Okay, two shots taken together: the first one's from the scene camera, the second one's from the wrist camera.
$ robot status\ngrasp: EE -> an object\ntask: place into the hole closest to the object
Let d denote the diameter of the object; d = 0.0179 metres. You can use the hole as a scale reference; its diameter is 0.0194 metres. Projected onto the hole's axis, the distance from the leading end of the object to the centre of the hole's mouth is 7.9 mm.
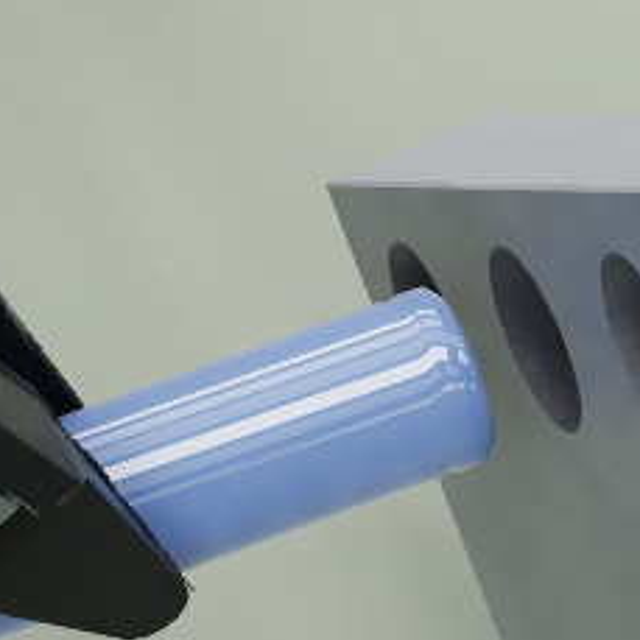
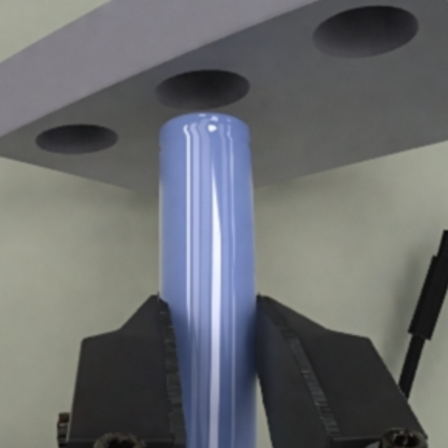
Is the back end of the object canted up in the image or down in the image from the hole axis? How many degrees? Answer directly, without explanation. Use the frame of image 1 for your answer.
Up, 3 deg
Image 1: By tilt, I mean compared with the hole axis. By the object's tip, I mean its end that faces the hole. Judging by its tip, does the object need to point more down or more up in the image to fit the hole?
up
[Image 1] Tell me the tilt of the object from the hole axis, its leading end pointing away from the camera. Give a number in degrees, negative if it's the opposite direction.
-2
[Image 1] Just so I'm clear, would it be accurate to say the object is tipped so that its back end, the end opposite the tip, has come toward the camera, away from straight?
No
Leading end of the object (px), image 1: [461, 371]
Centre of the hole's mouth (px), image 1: [534, 339]
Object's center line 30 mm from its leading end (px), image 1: [170, 477]
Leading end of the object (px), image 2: [204, 127]
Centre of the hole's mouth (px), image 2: [202, 91]
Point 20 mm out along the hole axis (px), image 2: [211, 185]
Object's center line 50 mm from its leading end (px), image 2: [208, 384]
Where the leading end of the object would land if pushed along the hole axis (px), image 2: [200, 91]
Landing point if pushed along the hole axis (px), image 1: [534, 340]
